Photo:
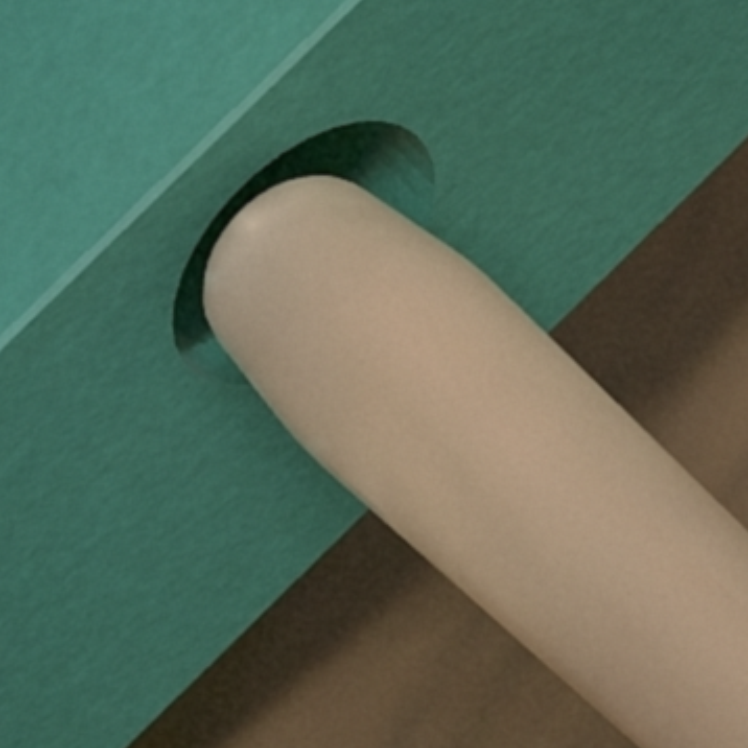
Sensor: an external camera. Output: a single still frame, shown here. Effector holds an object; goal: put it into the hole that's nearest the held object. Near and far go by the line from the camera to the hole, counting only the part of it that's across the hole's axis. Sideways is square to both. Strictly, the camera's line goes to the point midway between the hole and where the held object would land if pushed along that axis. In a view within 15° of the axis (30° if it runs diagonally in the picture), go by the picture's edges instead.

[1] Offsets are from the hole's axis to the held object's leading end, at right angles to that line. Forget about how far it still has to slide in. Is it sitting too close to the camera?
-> Yes
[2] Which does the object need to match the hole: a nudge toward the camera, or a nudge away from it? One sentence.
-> It needs a nudge away from the camera.
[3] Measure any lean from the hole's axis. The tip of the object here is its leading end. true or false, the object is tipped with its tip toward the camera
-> false
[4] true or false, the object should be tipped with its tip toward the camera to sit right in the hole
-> true
